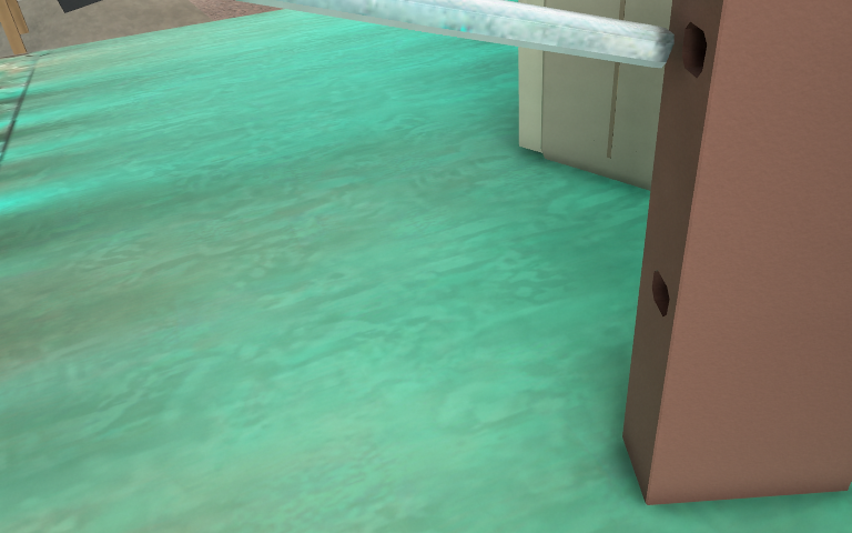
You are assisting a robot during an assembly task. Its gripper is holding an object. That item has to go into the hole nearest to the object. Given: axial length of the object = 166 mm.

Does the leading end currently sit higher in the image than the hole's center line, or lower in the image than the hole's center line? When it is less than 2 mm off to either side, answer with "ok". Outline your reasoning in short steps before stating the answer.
Leading end at [663, 48], hole at [693, 50]
Gap along the axis ≈ 3.6 mm
Pushed straight in, it lands at [681, 46]
Its miss has a component of 4.7 px toward the top of the picture
Scale that way ≈ 5.29 px/mm
Offset = 4.7 / 5.29 = 0.9 mm
=> ok
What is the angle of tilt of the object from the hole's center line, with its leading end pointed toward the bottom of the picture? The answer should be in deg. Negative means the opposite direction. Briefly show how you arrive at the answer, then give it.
Leading end at [663, 48]
50 mm back along its center line: [420, 6]
If it were straight, that would be at [418, 70]
The difference has a component of 62.8 px toward the top of the picture
At about 5.29 px/mm, that's 62.8 / 5.29 = 11.9 mm
Its rear end leans asin(11.9 / 50) = 14° that way, so its leading end points toward the bottom of the picture
=> 14
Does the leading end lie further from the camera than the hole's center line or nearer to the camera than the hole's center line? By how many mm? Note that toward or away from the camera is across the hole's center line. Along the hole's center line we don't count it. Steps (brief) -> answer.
Leading end at [663, 48], hole at [693, 50]
Gap along the axis ≈ 3.6 mm
Pushed straight in, it lands at [681, 46]
Its miss has a component of 12.3 px further from the camera
Scale that way ≈ 1.89 px/mm
Offset = 12.3 / 1.89 = 6.5 mm
=> 6.5 mm further
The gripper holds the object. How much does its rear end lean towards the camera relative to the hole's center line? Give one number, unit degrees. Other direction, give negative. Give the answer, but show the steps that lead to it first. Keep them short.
If it were straight, the object would be seen about 71° from end-on
It's seen about 67° from end-on
Its rear end leans 71 - 67 = 4° nearer to the camera, so its leading end points further from the camera
=> 4
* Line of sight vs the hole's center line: 69°
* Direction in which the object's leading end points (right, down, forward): [0.99, 0.12, 0.12]
